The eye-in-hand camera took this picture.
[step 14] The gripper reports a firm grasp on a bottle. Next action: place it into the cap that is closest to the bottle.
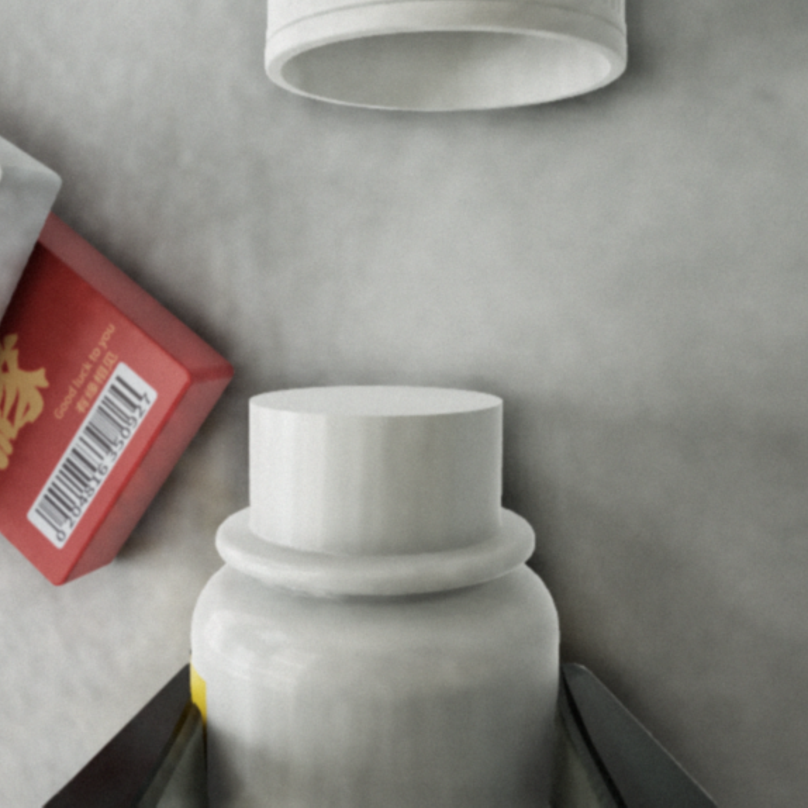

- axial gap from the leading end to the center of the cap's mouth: 30.3 mm
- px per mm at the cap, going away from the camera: 2.6

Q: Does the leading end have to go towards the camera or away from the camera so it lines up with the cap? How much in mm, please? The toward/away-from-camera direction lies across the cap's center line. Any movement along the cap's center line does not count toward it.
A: 3.8 mm towards

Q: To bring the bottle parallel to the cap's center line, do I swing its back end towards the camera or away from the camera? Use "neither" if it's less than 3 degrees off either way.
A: neither
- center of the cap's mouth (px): [443, 76]
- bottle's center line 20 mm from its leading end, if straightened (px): [375, 596]
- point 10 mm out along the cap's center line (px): [442, 186]
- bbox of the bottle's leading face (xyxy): [249, 385, 502, 415]
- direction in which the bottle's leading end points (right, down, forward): [0.00, -1.00, -0.07]
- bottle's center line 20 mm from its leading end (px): [375, 596]

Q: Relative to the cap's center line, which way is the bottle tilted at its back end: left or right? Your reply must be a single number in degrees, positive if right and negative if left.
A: 0
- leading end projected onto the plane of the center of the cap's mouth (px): [377, 85]
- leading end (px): [376, 398]

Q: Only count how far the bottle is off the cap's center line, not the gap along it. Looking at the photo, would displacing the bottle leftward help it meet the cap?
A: No

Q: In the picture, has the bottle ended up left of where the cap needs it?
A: Yes
